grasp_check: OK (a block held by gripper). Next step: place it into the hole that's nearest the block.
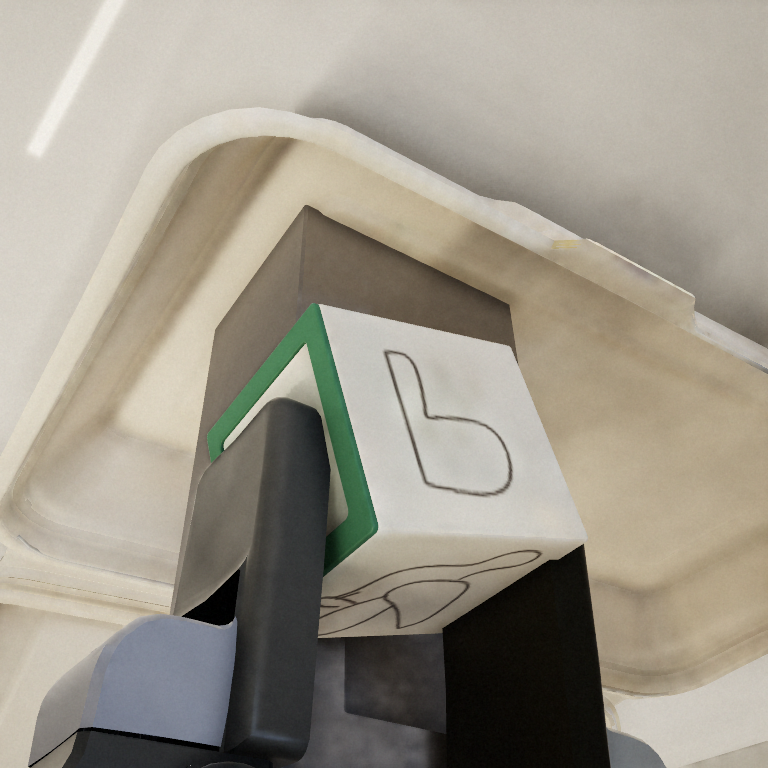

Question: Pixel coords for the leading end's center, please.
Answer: (325, 535)
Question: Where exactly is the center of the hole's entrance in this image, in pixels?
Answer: (440, 627)
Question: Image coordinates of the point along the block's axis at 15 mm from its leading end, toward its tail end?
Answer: (384, 482)
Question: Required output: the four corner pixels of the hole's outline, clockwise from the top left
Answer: (345, 506), (515, 563), (539, 753), (341, 711)
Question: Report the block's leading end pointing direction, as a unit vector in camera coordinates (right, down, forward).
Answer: [-0.54, 0.56, 0.63]
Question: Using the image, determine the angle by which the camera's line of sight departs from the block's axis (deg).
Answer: 41°
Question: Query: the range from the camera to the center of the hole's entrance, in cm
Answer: 12.9 cm
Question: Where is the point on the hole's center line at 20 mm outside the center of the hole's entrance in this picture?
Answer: (530, 572)
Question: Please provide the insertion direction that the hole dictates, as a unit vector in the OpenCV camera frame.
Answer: [-0.55, 0.54, 0.64]
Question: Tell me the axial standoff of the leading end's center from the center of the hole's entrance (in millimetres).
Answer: 3 mm
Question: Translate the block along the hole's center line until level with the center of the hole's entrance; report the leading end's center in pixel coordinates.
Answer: (313, 546)
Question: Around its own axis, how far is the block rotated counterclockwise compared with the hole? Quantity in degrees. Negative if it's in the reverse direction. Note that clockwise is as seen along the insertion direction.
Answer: 15
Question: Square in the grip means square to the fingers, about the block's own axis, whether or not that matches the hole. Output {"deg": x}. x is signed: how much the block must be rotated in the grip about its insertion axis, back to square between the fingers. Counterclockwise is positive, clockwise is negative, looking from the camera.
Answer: {"deg": -16}
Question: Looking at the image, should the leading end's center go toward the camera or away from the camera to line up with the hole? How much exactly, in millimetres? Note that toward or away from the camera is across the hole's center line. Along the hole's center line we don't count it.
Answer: Away, 11 mm
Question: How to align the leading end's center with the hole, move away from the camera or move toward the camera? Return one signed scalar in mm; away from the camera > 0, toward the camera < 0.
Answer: 11
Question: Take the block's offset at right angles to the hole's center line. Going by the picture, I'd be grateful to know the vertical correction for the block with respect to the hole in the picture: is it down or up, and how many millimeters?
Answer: Down, 20 mm
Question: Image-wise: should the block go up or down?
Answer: Down
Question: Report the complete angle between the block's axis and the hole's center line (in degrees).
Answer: 1°
